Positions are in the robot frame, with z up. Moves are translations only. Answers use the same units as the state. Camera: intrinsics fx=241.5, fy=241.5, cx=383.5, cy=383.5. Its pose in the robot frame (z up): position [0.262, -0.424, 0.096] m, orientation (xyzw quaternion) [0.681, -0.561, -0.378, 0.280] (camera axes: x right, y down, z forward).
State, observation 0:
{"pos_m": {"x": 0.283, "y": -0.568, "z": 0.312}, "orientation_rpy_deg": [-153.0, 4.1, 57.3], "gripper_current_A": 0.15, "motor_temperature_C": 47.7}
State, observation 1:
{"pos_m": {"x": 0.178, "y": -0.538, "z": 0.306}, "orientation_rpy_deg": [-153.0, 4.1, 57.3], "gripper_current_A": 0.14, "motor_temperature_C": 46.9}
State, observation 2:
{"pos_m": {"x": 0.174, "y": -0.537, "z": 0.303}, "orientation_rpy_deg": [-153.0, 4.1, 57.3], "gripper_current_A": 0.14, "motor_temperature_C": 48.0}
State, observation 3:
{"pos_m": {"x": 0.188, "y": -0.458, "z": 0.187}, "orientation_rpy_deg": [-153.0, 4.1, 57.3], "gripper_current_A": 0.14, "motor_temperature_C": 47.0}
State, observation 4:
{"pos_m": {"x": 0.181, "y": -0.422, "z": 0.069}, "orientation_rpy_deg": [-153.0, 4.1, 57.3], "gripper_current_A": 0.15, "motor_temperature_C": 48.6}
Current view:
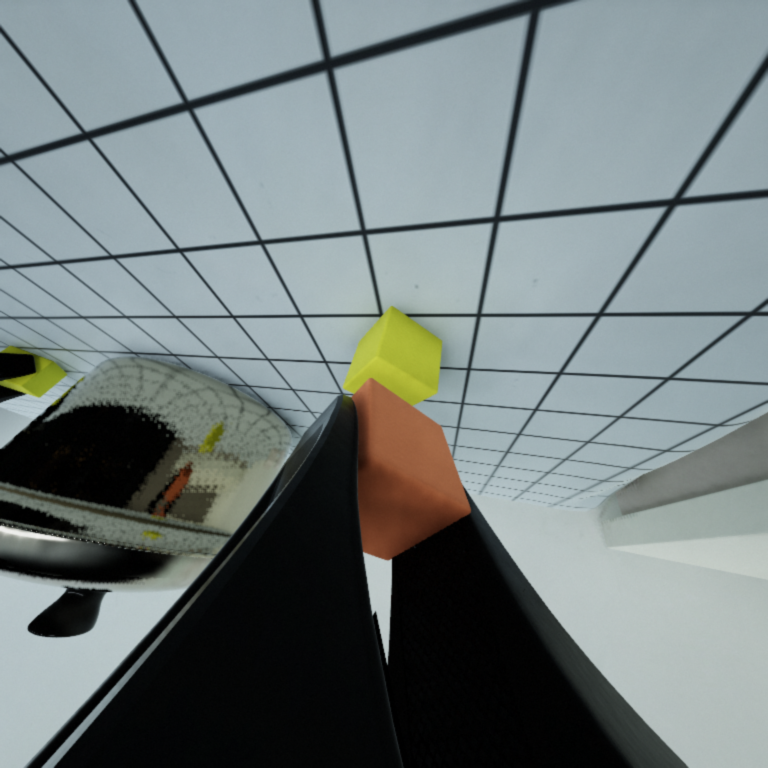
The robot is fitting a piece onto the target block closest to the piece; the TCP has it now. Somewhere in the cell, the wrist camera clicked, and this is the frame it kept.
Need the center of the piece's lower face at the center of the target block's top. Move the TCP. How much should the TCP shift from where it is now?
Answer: {"x": -0.013, "y": 0.000, "z": -0.026}
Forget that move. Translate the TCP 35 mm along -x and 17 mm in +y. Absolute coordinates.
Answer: {"x": 0.146, "y": -0.405, "z": 0.069}
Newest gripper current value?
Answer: 0.15 A
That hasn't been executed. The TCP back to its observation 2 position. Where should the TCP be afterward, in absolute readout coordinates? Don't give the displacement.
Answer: {"x": 0.174, "y": -0.537, "z": 0.303}
